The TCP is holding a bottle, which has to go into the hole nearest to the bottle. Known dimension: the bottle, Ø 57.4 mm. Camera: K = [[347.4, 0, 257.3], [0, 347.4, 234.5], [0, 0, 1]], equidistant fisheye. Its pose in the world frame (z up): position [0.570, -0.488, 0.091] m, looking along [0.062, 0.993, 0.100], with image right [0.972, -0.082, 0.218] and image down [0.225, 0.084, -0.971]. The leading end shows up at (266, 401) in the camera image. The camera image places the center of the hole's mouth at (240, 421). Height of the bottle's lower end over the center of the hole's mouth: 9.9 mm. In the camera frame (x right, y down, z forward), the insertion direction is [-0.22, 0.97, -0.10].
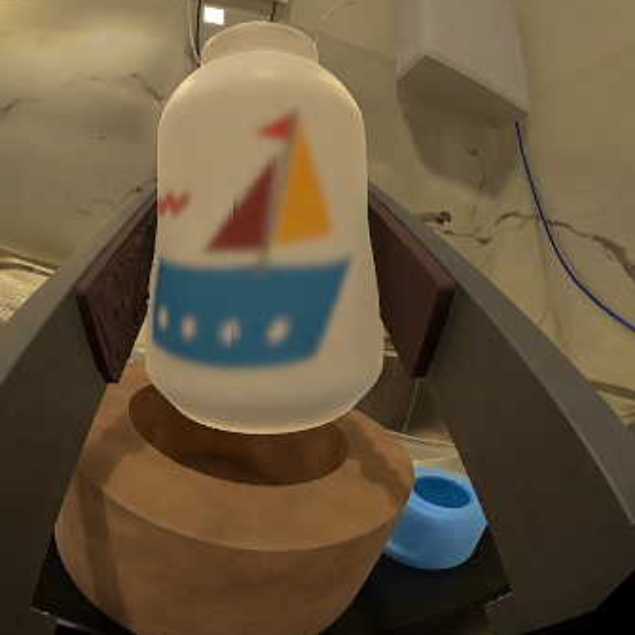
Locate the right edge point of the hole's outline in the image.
(347, 441)
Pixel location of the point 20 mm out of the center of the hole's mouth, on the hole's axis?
(256, 355)
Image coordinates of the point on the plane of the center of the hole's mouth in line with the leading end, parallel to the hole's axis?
(257, 434)
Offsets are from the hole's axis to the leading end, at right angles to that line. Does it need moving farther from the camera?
Yes.
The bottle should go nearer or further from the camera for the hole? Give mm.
Further, 5.6 mm.
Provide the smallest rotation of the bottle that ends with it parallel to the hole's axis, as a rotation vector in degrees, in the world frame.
[1, 14, 0]
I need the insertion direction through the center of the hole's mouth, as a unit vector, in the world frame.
[0.00, 0.00, -1.00]
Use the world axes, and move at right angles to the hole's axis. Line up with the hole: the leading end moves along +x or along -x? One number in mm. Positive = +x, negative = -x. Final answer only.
-4.3
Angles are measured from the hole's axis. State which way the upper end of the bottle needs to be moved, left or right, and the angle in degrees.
Right, 14 degrees
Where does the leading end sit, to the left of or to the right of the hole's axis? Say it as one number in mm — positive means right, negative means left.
+5.3
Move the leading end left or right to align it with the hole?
Left
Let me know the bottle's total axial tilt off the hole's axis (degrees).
14
